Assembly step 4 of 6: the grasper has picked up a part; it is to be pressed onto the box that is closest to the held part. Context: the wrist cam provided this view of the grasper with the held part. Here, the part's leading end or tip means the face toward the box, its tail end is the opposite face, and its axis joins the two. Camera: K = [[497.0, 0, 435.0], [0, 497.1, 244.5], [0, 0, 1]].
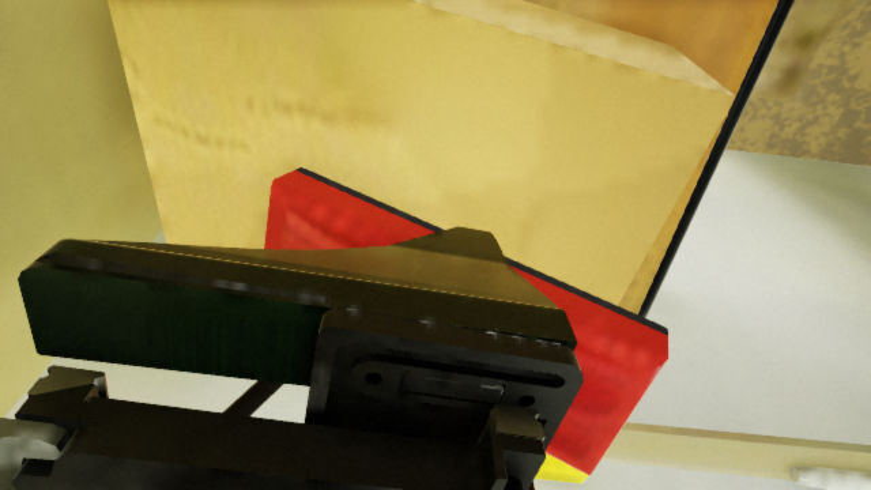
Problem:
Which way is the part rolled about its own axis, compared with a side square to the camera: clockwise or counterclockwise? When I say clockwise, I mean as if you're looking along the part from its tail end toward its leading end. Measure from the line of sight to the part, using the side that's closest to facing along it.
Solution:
Counterclockwise
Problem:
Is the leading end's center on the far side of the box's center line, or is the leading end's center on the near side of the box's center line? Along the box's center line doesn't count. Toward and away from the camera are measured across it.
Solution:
Far side
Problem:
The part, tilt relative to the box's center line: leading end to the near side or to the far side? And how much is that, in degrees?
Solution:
9° to the far side
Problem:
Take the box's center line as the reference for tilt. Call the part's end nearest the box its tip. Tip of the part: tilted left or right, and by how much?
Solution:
Right by 21°
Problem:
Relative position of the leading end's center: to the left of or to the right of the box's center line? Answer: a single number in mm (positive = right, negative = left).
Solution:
24.0
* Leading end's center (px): (451, 297)
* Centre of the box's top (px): (401, 207)
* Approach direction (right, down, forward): [0.04, -0.59, 0.80]
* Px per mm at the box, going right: 2.3
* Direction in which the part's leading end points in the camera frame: [0.38, -0.40, 0.83]
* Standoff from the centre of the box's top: 41.9 mm
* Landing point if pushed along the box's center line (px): (452, 235)
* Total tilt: 23°
